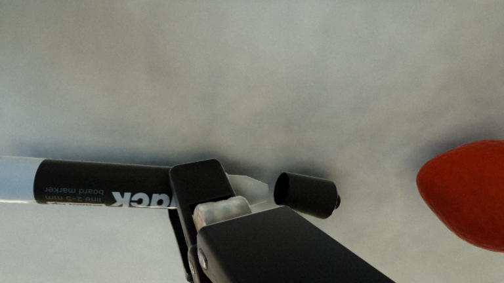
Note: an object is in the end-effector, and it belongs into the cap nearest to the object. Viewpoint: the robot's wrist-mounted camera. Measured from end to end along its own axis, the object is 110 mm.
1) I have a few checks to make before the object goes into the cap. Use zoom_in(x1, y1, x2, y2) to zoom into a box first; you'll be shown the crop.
zoom_in(210, 150, 310, 250)
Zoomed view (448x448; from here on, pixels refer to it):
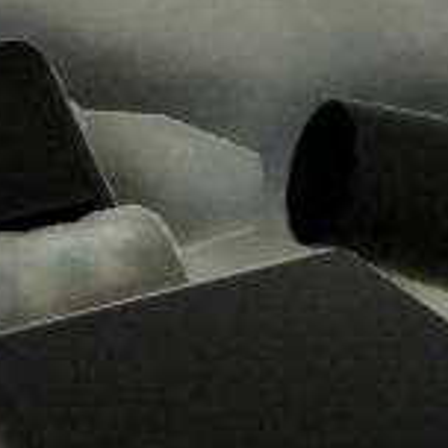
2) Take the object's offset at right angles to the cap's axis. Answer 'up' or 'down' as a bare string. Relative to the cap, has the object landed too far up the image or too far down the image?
down
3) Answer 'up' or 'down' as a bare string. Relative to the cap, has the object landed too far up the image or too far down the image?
down
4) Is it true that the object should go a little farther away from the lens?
No
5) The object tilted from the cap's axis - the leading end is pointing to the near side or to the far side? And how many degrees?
6 degrees to the near side
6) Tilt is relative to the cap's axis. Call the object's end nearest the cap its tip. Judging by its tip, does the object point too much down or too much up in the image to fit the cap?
up
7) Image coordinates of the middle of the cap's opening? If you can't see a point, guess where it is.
(320, 172)
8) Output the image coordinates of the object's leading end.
(252, 191)
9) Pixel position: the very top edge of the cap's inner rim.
(335, 101)
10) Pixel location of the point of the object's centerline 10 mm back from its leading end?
(157, 186)
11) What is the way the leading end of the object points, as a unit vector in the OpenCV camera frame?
[0.97, 0.09, 0.22]
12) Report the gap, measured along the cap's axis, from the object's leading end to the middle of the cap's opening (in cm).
0.43
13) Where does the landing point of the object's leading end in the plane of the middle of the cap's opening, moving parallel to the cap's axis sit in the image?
(289, 199)
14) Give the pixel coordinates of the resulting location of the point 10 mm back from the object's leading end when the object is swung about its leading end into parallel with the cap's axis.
(163, 170)
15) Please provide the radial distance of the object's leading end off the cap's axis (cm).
0.67
